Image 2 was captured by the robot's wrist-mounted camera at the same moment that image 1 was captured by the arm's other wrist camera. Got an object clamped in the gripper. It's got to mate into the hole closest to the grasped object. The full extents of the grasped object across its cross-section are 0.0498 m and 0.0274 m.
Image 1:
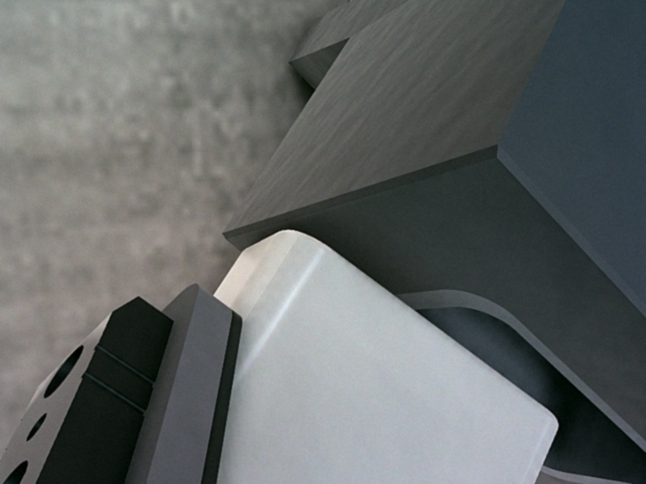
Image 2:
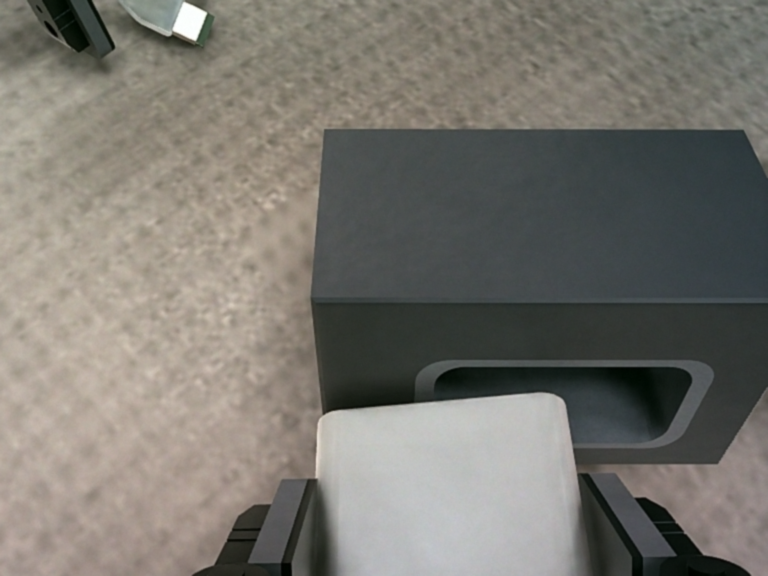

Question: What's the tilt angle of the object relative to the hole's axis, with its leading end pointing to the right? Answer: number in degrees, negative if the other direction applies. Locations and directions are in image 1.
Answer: +3
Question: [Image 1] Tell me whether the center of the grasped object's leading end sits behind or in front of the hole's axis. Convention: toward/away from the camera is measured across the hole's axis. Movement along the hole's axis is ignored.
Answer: In front
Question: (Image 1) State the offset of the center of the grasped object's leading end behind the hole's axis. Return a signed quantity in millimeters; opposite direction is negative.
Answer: -11
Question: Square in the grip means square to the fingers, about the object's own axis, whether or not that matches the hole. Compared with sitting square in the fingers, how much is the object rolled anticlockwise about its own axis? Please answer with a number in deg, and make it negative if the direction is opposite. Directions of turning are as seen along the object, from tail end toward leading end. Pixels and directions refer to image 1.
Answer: +8
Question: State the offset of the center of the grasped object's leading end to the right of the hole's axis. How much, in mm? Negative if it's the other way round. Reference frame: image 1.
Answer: -21
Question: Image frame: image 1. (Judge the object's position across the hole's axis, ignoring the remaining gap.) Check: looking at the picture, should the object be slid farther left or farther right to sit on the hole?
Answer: Farther right
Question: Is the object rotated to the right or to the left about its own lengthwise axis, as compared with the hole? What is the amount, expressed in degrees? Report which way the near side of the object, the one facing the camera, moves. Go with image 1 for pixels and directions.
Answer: 10 deg left
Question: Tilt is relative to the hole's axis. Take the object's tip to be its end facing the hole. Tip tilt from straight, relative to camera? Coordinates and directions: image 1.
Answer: 5° toward the camera.
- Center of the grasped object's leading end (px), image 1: (396, 334)
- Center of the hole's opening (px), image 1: (518, 402)
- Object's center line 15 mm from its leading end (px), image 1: (347, 423)
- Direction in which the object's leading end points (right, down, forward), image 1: [0.50, -0.80, 0.34]
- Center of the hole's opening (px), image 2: (555, 407)
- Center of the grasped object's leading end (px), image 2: (443, 429)
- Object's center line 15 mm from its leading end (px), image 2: (447, 499)
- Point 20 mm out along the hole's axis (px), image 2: (571, 497)
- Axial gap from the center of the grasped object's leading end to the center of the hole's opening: 2 mm
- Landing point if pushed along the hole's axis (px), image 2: (443, 420)
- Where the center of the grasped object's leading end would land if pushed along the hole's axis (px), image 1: (402, 320)
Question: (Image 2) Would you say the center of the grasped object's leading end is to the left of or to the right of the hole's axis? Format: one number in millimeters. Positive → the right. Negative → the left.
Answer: -24
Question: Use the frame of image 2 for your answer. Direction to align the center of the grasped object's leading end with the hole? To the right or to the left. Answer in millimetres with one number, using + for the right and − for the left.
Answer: +24
